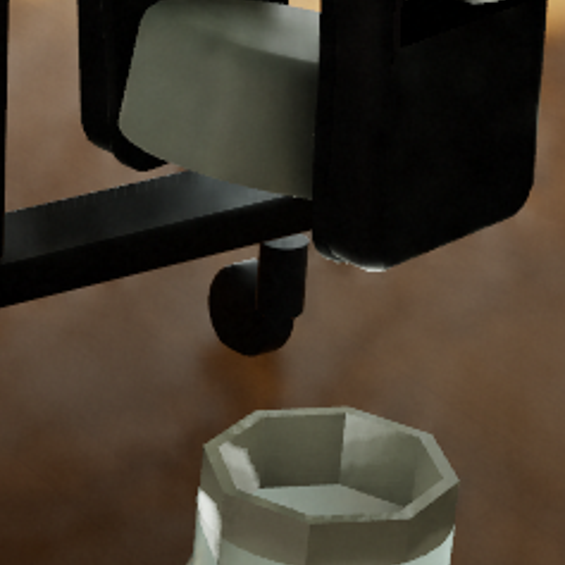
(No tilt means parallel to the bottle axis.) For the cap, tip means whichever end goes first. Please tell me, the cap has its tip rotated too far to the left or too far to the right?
Too far to the left.
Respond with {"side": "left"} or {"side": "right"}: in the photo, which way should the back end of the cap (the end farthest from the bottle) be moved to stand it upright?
{"side": "left"}
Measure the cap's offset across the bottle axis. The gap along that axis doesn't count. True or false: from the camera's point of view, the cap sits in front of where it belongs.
False
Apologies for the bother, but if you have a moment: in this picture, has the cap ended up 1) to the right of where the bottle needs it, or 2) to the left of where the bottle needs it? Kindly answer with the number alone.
2
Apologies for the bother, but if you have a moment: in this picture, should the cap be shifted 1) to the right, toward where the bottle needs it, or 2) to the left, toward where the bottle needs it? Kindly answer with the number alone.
1
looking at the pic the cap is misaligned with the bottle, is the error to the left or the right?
to the left
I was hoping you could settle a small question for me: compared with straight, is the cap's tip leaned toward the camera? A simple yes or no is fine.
Yes
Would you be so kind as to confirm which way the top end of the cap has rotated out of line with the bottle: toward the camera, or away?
Away
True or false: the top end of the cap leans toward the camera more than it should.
False
